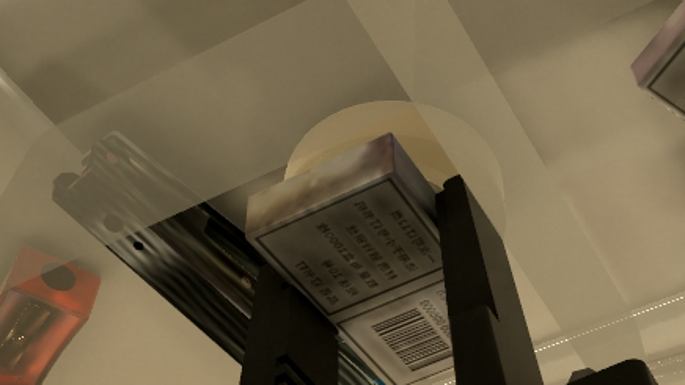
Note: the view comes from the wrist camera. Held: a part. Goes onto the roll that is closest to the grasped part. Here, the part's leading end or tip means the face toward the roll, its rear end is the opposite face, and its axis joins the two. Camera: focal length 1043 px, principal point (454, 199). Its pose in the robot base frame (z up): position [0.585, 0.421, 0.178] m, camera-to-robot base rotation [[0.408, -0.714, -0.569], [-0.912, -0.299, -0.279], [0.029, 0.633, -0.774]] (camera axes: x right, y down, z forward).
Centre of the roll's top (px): (393, 228)
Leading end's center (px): (391, 253)
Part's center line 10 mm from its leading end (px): (393, 293)
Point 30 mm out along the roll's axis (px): (390, 334)
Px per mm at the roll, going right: 4.8
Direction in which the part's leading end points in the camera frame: [-0.09, -0.68, 0.73]
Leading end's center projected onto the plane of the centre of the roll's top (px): (393, 189)
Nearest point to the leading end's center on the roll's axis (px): (391, 292)
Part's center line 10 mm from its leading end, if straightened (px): (390, 290)
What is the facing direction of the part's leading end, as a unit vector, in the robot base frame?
[0.03, 0.08, -1.00]
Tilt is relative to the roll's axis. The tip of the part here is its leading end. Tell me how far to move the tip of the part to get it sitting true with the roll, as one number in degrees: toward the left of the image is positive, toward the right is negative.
-4°
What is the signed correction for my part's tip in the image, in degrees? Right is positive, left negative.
4°
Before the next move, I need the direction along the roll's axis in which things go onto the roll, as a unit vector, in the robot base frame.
[0.00, 0.00, -1.00]
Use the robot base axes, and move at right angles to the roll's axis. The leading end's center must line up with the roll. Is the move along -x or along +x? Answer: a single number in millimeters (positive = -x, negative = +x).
+9.4
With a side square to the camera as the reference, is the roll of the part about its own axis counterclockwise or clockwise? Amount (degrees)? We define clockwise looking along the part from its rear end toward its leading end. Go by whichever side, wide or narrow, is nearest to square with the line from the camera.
Counterclockwise, 27°
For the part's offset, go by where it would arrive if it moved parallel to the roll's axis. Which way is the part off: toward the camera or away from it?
Toward the camera, 10.2 mm.
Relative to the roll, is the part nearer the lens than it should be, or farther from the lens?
Nearer
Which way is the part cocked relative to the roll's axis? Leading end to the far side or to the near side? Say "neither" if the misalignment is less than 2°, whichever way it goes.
Near side
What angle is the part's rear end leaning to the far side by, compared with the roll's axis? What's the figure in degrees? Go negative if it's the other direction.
+3
